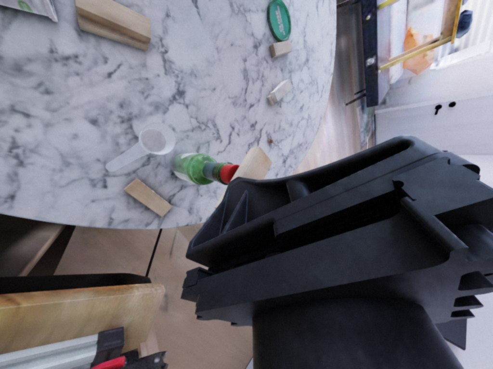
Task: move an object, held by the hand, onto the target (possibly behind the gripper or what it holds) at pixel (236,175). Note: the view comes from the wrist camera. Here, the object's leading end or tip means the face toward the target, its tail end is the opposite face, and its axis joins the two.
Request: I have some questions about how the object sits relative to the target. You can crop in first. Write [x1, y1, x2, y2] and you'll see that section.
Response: [180, 130, 290, 240]
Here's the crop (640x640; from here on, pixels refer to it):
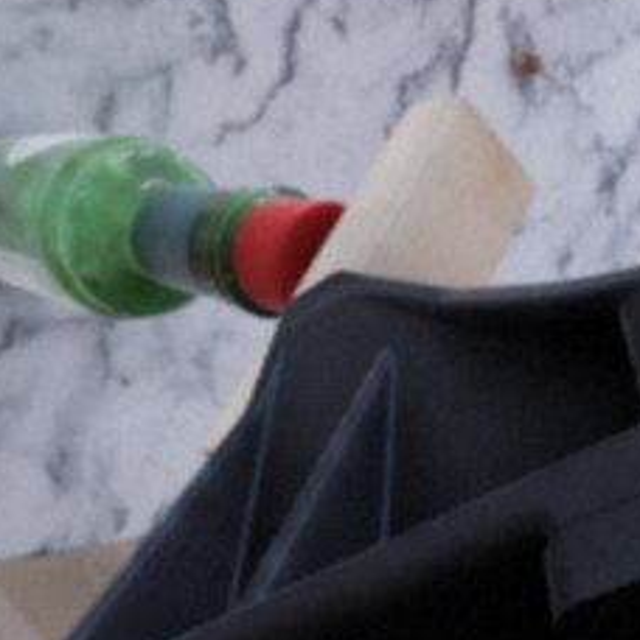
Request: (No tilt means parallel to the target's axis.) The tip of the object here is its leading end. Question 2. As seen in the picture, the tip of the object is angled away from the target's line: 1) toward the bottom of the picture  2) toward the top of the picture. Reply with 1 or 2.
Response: 1
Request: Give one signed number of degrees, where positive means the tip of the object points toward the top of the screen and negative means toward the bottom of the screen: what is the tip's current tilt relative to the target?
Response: -9
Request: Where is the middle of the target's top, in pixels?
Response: (328, 261)
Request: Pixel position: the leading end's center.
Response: (358, 305)
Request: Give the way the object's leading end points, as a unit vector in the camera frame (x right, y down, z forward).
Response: [-0.65, 0.02, 0.76]
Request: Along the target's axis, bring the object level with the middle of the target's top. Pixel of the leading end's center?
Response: (320, 297)
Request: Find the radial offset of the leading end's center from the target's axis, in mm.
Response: 7
